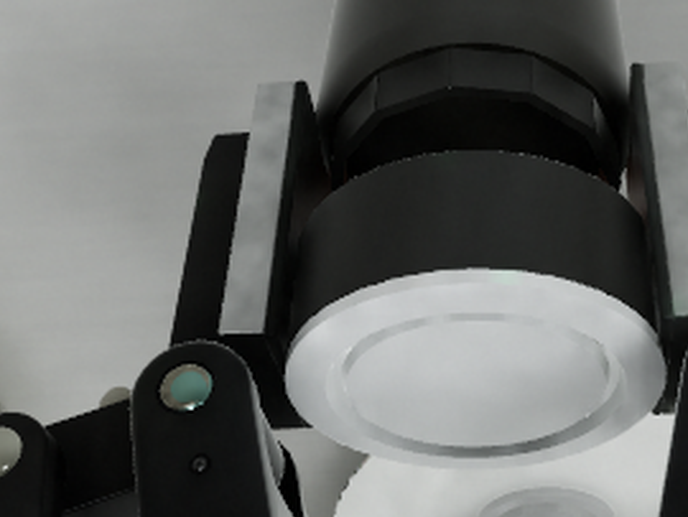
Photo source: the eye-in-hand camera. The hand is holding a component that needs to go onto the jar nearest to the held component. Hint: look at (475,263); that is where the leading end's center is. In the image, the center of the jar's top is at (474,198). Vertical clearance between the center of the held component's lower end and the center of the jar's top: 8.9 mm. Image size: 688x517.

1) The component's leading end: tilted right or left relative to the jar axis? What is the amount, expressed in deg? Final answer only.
1° left
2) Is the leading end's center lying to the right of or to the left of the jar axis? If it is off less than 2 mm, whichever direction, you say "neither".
neither
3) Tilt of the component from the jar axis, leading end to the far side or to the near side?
near side
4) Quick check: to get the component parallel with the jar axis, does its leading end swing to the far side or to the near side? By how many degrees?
7° to the far side
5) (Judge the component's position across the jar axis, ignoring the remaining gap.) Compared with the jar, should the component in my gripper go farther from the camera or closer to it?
It should go closer to the camera.
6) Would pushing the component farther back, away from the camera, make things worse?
Yes
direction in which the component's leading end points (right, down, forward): [-0.02, -0.79, 0.62]
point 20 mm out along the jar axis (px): (473,328)
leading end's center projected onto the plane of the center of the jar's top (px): (475,208)
